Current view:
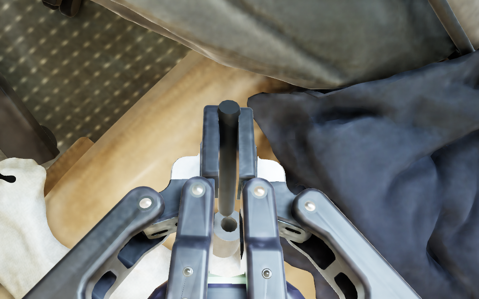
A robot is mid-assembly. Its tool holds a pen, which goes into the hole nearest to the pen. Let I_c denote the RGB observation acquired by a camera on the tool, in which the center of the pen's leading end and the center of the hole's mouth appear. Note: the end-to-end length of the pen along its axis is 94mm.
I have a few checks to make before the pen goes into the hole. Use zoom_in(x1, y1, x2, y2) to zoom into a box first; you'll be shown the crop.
zoom_in(170, 150, 270, 250)
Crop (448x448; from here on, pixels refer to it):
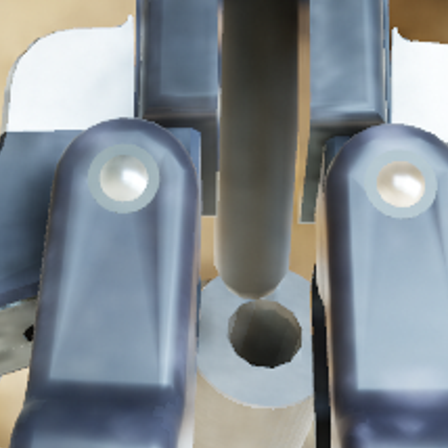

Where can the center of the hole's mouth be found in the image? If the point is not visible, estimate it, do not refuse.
(264, 333)

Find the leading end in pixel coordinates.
(252, 272)

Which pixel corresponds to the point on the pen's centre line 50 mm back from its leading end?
(258, 73)

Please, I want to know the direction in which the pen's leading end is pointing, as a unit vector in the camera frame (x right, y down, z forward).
[-0.05, 0.63, 0.78]

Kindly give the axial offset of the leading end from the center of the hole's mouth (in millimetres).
18.3 mm

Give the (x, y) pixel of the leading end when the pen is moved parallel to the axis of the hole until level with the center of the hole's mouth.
(234, 330)

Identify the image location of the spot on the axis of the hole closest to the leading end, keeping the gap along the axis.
(284, 275)

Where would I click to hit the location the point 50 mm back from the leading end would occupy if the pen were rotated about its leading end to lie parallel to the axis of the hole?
(315, 67)

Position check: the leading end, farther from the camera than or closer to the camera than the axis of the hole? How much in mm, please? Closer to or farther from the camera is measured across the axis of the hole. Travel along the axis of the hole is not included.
closer, 1.3 mm

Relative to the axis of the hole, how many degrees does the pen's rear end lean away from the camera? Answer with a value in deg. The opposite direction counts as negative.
-4

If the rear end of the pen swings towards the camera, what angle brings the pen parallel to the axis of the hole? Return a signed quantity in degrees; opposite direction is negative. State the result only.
-4

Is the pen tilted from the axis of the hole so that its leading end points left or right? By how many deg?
right, 7°

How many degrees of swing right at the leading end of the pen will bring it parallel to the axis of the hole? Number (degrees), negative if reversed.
-7
